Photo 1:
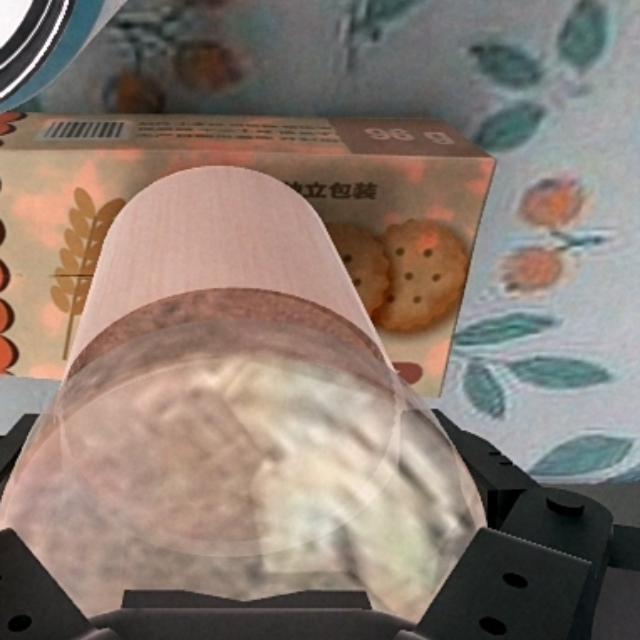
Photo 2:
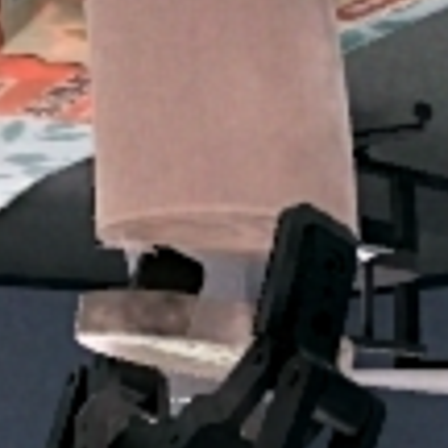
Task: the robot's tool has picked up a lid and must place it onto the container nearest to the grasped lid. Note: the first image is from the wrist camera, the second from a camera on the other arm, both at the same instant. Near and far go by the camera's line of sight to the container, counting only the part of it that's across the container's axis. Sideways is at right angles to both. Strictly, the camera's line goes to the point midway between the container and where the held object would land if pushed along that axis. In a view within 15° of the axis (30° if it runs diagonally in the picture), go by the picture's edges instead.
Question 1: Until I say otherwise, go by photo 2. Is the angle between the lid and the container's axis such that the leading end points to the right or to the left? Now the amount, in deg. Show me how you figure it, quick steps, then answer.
Leading end at (217, 323)
10 mm back along its center line: (212, 357)
If it were straight, that would be at (217, 358)
The difference has a component of 4.6 px to the left
At about 3.41 px/mm, that's 4.6 / 3.41 = 1.3 mm
Its back end leans asin(1.3 / 10) = 7° that way, so its leading end points to the right
Answer: 7 deg right
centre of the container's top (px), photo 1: (228, 430)
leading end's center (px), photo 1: (233, 521)
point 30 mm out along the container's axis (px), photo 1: (237, 549)
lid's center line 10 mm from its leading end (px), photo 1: (236, 565)
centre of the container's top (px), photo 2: (227, 230)
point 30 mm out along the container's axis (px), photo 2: (230, 333)
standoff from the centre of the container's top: 27.5 mm
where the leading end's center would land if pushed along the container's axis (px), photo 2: (214, 229)
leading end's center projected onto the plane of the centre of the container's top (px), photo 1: (225, 416)
